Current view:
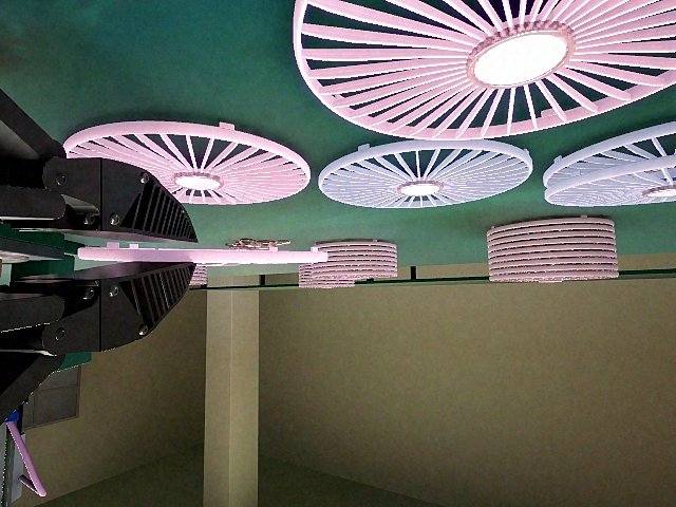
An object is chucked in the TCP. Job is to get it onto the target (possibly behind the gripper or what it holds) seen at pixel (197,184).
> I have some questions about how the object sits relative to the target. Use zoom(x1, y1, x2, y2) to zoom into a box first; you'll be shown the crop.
zoom(30, 90, 330, 390)
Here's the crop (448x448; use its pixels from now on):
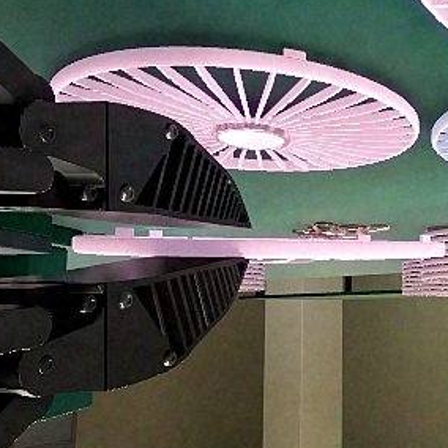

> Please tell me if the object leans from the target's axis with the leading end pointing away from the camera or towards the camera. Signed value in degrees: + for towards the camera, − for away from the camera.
7

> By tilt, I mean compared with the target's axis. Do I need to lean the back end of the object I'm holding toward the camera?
Yes.

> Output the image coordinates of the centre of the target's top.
(251, 141)

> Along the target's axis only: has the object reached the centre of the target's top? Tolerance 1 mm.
no

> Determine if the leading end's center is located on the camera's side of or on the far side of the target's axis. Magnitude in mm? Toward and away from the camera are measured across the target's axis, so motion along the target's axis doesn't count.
Can't tell exactly from this view: somewhere between 9.0 mm to the camera's side and 2.0 mm to the far side. I'd look again from closer, or from another side.

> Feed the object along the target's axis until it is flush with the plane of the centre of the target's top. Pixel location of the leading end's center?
(277, 140)

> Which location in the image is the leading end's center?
(275, 232)

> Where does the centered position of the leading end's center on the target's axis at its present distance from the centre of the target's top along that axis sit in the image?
(249, 232)

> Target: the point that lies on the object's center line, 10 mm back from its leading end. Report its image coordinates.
(275, 256)

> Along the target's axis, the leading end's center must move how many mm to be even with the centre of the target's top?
39.0 mm

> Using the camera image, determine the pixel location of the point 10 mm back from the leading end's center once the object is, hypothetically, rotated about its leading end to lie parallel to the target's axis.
(275, 256)

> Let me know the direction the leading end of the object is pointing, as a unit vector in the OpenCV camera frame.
[0.02, -1.00, -0.01]
